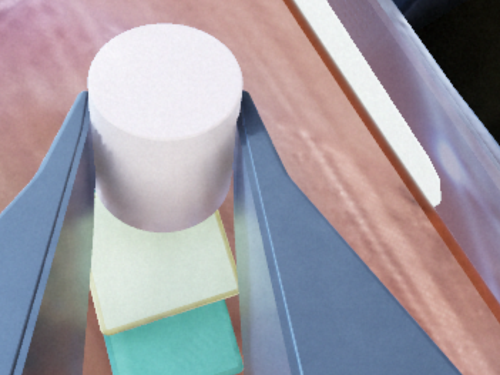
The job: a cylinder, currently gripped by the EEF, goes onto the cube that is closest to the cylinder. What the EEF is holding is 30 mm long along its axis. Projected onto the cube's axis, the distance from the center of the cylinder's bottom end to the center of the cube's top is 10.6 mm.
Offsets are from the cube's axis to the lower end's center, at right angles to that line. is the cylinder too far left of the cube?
no
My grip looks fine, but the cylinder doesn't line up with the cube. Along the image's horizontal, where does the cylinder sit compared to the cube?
To the right of it.
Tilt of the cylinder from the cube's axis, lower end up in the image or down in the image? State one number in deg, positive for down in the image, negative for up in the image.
27
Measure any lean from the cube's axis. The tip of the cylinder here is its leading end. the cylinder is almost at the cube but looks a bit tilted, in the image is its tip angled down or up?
its tip is angled down.
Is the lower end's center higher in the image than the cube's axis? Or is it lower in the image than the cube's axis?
higher
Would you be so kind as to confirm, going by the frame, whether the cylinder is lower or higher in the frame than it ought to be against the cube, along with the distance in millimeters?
Higher, 14 mm
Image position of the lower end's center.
[162, 173]
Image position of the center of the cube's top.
[154, 246]
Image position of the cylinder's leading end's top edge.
[163, 119]
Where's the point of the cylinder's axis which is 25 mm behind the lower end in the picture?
[165, 94]
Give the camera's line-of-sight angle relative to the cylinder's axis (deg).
36°
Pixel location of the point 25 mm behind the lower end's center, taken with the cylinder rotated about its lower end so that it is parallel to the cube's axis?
[166, 151]
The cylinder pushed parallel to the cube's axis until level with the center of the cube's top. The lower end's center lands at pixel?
[160, 181]
